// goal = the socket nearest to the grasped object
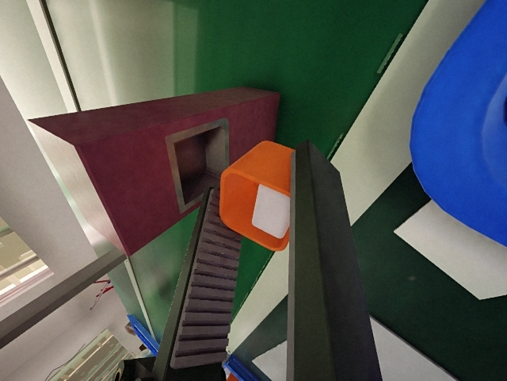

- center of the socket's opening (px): (205, 164)
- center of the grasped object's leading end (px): (239, 178)
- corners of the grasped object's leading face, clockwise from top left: (221, 169), (259, 140), (251, 184), (219, 218)
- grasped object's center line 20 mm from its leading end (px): (277, 195)
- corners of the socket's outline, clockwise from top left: (173, 142), (224, 124), (225, 178), (184, 205)
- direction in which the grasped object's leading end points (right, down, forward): [-0.87, -0.39, 0.28]
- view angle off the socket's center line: 51°
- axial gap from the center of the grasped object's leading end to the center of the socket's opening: 22.4 mm
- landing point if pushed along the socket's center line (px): (204, 164)

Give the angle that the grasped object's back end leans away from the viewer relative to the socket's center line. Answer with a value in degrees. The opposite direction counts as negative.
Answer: 7

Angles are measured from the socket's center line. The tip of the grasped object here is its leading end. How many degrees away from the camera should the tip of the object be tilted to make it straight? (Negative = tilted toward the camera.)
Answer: 7°

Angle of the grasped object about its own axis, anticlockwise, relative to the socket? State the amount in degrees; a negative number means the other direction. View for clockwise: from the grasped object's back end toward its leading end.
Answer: 2
